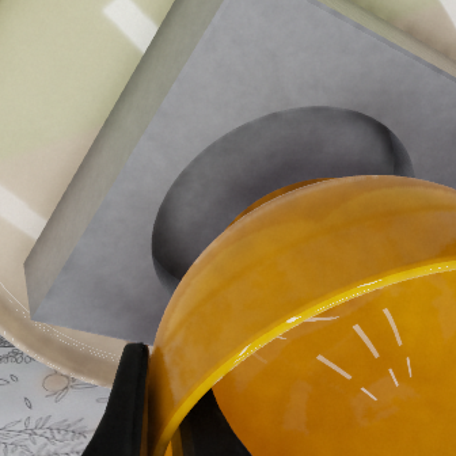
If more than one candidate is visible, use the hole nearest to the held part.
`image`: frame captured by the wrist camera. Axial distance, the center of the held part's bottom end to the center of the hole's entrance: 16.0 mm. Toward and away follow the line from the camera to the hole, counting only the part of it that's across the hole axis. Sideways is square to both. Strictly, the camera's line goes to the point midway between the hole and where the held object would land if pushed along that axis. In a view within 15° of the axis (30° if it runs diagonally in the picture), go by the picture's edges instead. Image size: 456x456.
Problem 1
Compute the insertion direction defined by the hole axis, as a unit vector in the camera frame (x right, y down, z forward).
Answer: [-0.30, -0.60, 0.74]
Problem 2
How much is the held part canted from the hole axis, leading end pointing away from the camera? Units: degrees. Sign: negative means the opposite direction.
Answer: -5.5
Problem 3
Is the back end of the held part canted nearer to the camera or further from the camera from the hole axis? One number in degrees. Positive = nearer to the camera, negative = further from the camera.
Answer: -5.5
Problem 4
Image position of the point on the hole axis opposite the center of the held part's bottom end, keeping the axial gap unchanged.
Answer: (306, 261)
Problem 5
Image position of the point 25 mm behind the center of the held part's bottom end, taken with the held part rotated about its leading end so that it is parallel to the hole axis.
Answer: (334, 308)
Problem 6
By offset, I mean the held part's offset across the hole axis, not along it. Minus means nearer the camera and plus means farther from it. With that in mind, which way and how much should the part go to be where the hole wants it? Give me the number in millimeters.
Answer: +6.0 mm
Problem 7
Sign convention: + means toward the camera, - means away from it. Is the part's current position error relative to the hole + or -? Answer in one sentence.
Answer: The error is +.
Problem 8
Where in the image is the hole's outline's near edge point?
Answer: (235, 128)
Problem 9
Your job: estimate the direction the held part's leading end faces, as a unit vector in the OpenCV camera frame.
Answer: [-0.29, -0.68, 0.67]
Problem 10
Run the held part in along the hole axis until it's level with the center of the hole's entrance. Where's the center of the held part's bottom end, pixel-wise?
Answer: (283, 213)
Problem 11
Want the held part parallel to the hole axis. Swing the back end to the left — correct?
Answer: No
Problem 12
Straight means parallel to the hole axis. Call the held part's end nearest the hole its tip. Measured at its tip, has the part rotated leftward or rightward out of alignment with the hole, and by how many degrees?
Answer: Rightward, 2.7°
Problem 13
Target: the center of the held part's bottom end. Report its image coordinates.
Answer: (301, 247)
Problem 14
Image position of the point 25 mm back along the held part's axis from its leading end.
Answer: (332, 315)
